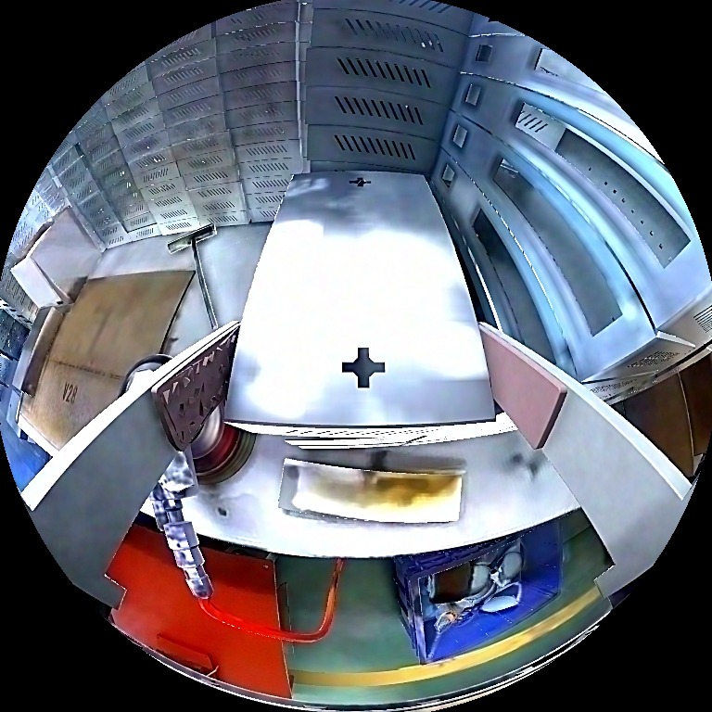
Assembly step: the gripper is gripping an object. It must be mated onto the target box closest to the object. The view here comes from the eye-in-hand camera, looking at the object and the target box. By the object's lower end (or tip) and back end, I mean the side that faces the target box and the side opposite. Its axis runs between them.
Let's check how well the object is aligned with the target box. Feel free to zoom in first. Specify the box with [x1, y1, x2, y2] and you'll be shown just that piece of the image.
[220, 170, 630, 580]
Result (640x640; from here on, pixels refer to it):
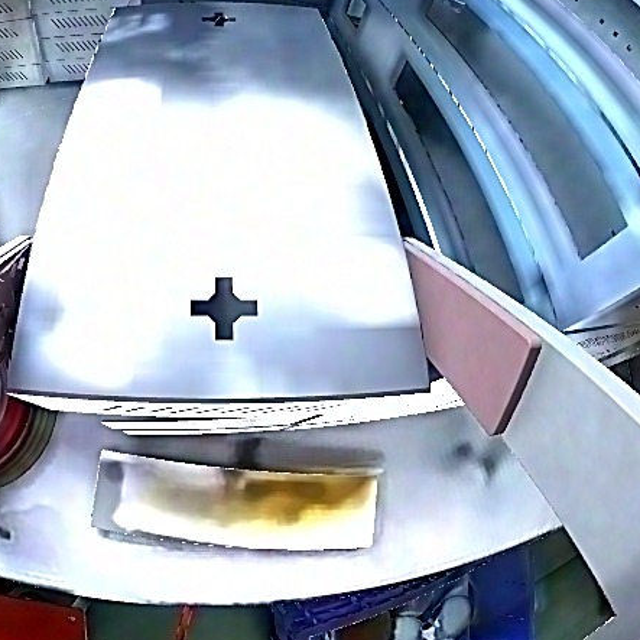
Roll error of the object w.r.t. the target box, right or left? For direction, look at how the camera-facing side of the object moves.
Left
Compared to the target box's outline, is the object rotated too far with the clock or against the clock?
with
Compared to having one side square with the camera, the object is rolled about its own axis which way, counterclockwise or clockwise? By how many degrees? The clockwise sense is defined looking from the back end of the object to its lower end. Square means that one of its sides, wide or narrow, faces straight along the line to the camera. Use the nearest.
1° counterclockwise
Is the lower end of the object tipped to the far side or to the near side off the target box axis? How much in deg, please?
1° to the far side
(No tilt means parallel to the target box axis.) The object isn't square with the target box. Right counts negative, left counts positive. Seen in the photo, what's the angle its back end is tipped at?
5°
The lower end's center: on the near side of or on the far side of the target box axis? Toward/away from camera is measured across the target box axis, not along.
Near side
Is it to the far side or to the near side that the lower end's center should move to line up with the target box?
Far side
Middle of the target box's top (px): (206, 240)
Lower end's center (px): (217, 171)
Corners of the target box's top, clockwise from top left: (120, 124), (275, 127), (328, 411), (99, 423)
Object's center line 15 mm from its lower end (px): (217, 140)
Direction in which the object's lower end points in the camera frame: [0.00, 0.41, 0.91]
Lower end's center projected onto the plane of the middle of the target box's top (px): (205, 248)
